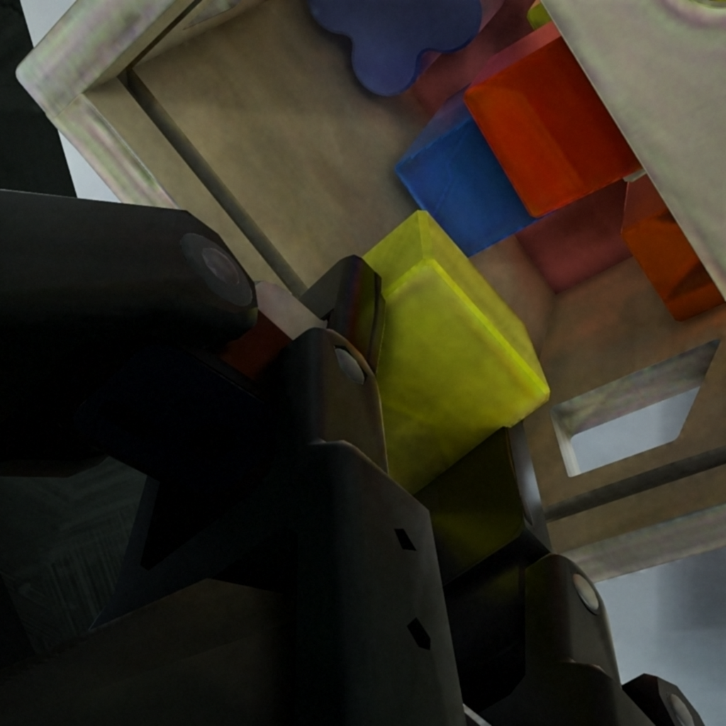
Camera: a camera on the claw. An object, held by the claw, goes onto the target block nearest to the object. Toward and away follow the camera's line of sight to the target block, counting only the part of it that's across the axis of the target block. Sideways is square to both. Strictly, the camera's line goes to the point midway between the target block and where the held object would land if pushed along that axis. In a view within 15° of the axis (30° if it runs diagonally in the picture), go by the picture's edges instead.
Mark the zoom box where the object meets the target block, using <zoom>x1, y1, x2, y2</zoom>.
<zoom>220, 10, 650, 440</zoom>
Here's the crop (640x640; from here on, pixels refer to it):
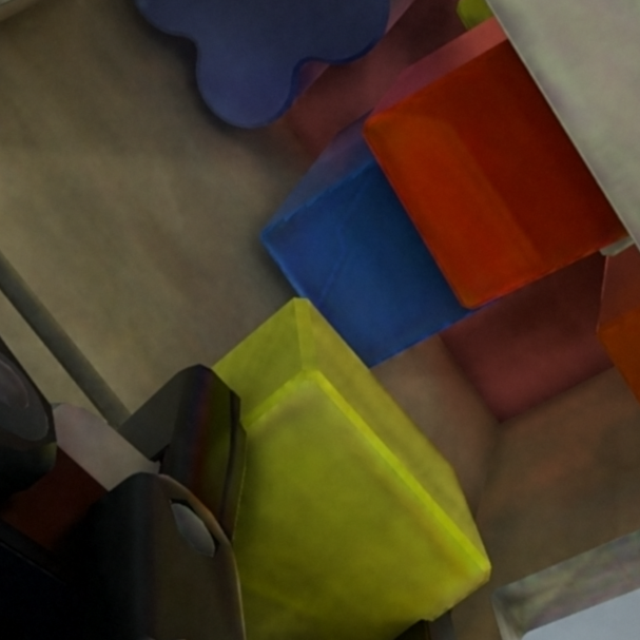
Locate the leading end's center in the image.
(286, 460)
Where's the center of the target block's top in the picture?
(379, 265)
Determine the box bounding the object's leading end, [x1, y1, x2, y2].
[112, 289, 459, 611]
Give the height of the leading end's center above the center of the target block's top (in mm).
59.7 mm
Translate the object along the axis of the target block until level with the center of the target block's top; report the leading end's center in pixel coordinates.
(379, 277)
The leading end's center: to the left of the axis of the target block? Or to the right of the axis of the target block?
Right
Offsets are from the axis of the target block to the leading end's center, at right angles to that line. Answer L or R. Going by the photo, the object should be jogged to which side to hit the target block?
L
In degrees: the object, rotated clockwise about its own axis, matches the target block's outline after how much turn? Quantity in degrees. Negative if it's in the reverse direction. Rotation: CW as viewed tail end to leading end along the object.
5.4
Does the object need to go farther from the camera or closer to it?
Closer to the camera, by 1.8 mm.
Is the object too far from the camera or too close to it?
Too far from the camera, by 1.8 mm.
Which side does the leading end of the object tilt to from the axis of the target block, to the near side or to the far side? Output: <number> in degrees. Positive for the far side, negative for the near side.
13.8
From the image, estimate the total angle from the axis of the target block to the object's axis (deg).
17.7 degrees
